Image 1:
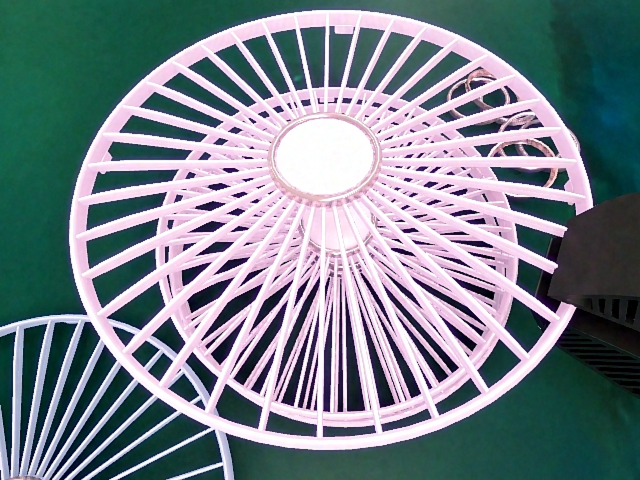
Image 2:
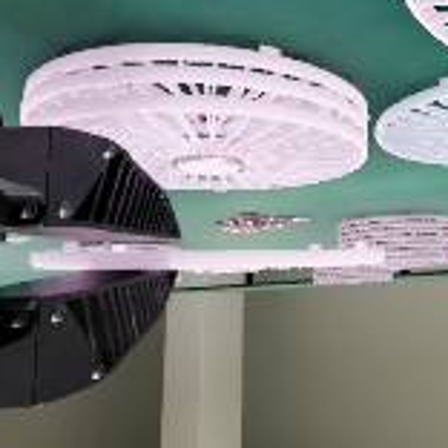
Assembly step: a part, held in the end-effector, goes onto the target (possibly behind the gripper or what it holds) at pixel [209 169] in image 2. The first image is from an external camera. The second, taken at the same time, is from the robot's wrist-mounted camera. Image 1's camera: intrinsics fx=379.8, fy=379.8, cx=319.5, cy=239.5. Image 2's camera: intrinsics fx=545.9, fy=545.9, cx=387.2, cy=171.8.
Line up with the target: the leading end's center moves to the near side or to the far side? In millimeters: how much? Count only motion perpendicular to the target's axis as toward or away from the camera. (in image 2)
0 mm
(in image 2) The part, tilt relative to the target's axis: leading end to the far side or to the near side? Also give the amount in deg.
5° to the near side
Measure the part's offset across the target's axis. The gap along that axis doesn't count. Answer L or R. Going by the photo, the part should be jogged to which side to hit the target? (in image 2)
L
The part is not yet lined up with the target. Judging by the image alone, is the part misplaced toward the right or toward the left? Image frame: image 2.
Toward the right
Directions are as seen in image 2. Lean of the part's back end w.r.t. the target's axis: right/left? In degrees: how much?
1° left
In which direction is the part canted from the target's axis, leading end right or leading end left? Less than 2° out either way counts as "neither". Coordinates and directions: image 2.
neither
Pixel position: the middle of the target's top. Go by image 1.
(337, 216)
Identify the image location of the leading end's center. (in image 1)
(325, 179)
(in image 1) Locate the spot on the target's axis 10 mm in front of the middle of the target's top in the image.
(338, 204)
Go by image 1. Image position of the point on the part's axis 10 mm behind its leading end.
(324, 157)
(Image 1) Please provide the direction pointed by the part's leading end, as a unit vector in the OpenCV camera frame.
[0.04, 0.46, 0.89]
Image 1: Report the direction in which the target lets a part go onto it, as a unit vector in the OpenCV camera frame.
[-0.01, 0.39, 0.92]
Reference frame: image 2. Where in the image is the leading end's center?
(223, 243)
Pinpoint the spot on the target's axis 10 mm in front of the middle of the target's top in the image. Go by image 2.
(209, 191)
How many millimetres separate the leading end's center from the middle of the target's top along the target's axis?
33 mm
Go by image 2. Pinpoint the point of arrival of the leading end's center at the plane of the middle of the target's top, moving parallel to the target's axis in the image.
(225, 169)
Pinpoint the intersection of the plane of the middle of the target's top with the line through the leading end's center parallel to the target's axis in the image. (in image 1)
(323, 226)
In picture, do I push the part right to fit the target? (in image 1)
Yes
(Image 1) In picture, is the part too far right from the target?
No
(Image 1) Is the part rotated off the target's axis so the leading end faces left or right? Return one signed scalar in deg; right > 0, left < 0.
3
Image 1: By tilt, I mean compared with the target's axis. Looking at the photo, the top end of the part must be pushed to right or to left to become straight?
right
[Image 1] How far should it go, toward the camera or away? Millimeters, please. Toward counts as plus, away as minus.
-5 mm
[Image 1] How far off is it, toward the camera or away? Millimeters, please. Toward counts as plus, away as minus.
+5 mm
